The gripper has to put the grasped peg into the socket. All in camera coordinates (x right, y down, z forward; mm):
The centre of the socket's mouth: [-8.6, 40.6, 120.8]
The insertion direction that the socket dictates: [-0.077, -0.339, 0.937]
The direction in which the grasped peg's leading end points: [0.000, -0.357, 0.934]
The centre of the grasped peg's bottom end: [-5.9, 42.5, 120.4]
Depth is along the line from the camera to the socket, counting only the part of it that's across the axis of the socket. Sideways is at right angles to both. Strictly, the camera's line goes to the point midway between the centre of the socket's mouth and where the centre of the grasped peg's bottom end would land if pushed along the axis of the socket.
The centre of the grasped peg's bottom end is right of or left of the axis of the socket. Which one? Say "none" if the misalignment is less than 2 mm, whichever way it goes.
right
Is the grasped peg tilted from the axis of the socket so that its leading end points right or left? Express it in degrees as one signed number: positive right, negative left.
4
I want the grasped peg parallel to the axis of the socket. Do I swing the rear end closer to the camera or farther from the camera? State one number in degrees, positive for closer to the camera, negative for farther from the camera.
1
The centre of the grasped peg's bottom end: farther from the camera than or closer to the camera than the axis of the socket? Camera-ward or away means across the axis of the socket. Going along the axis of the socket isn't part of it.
farther
